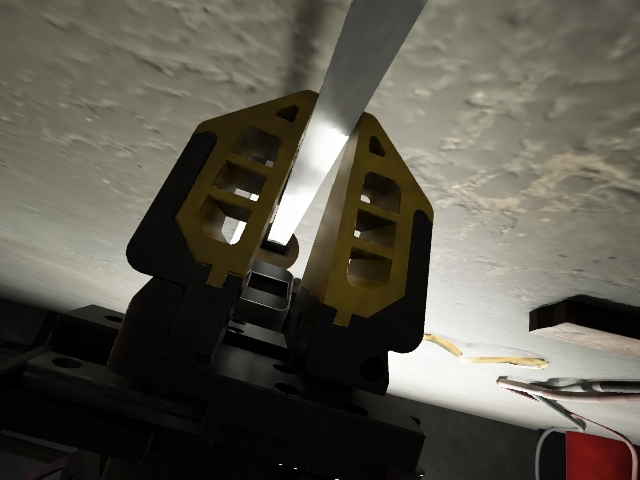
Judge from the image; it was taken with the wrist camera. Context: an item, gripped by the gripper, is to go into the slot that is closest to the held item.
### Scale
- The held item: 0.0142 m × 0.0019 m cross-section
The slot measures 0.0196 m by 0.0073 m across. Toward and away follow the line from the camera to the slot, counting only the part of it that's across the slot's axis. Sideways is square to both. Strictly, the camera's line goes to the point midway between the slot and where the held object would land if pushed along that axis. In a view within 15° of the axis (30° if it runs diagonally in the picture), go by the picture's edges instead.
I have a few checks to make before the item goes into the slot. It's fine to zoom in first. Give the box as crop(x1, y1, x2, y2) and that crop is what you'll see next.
crop(220, 180, 320, 280)
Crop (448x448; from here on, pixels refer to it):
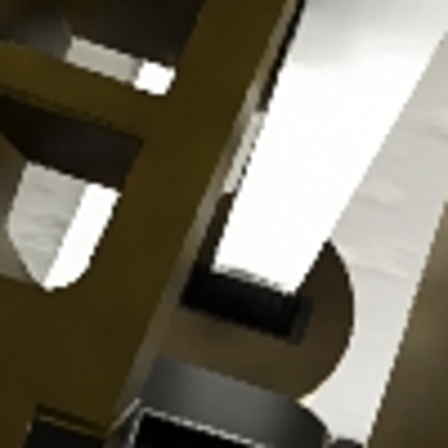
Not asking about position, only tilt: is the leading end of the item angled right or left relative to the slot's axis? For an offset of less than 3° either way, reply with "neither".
neither
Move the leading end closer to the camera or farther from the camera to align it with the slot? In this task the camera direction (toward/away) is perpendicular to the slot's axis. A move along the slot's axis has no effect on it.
closer
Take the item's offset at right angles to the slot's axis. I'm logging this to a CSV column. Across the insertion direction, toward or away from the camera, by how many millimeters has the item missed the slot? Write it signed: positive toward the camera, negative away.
-1.7
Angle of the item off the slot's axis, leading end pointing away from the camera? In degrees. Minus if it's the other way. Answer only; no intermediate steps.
6
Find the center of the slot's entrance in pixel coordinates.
(240,301)
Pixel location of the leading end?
(253,277)
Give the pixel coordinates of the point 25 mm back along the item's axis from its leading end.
(271,238)
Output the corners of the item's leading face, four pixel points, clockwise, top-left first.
(213,259), (297,284), (294,294), (210,270)
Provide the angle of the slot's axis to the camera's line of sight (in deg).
19
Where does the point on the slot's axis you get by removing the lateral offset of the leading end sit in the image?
(248,285)
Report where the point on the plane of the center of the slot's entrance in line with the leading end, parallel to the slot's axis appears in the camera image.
(246,293)
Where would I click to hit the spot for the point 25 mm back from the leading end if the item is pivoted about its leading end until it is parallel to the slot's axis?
(279,225)
